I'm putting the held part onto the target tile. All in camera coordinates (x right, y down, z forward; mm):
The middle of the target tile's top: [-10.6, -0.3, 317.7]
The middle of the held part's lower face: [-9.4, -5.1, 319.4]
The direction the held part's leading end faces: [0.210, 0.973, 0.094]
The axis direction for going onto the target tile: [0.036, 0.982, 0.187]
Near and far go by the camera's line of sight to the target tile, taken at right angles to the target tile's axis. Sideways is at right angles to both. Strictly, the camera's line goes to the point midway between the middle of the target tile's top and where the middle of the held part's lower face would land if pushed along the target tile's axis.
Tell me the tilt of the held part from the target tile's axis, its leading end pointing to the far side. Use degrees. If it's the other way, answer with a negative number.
-6
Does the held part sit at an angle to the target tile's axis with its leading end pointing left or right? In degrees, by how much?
Right, 10°
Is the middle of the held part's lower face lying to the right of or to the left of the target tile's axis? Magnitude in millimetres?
Right, 1.5 mm
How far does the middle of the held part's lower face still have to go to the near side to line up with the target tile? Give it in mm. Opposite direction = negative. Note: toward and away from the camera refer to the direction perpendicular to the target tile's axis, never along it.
2.5
